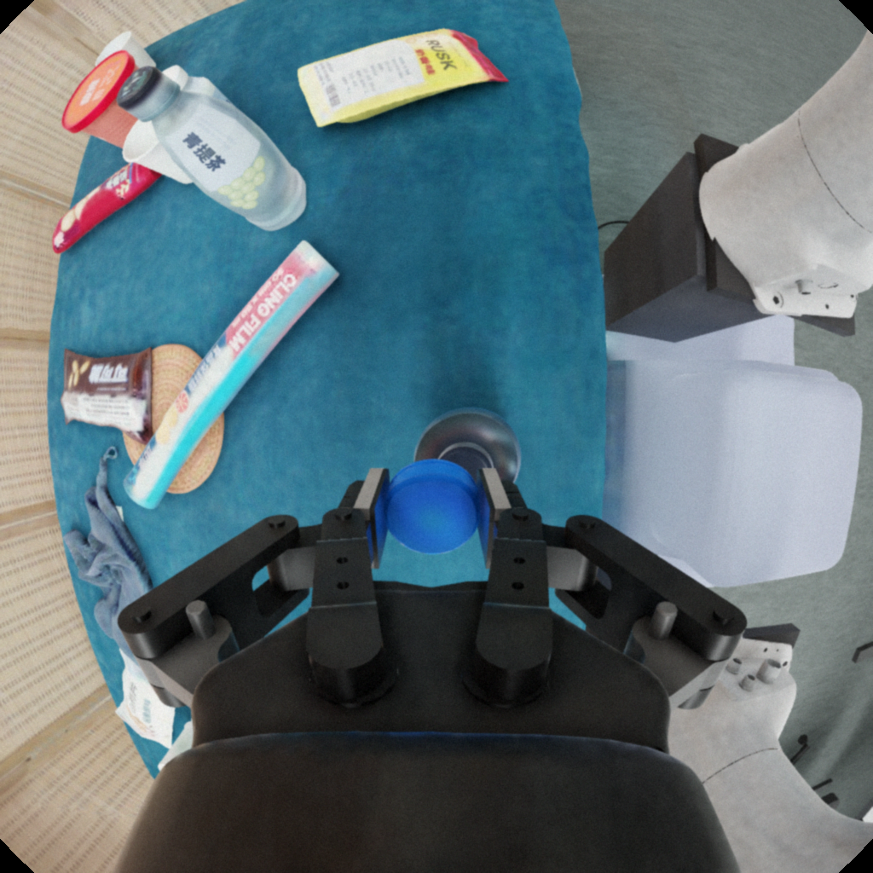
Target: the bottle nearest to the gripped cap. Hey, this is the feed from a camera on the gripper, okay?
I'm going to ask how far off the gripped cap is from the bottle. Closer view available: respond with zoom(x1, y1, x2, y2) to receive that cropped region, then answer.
zoom(330, 400, 520, 590)
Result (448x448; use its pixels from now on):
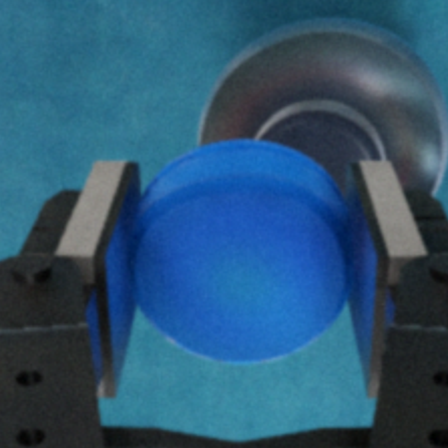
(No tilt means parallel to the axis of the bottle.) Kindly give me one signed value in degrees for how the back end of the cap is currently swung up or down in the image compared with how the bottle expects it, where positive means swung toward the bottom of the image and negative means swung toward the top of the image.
+13°
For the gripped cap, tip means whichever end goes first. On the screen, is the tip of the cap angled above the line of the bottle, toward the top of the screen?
Yes
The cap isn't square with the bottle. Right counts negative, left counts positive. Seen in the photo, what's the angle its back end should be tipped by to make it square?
7°
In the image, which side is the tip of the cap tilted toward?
Left
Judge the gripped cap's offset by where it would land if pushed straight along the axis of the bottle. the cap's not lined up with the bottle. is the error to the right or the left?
to the left
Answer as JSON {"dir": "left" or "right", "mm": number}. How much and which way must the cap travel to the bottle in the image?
{"dir": "right", "mm": 10}
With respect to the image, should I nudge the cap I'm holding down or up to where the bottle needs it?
up
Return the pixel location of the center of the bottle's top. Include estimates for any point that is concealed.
x=314, y=179
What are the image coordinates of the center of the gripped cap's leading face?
x=242, y=232
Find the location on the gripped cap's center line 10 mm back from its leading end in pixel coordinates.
x=242, y=262
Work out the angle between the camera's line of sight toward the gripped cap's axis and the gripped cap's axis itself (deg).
27°
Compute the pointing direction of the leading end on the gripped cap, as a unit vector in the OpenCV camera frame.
[-0.01, -0.31, 0.95]
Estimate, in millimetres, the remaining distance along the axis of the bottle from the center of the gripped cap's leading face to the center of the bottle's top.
Unclear when looking along the axis: roughly 23 to 43 mm. A look from the side would help.
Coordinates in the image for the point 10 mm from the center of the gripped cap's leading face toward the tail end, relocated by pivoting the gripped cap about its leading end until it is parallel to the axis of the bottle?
x=234, y=248
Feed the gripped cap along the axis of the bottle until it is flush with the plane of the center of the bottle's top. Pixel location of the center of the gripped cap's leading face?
x=265, y=186
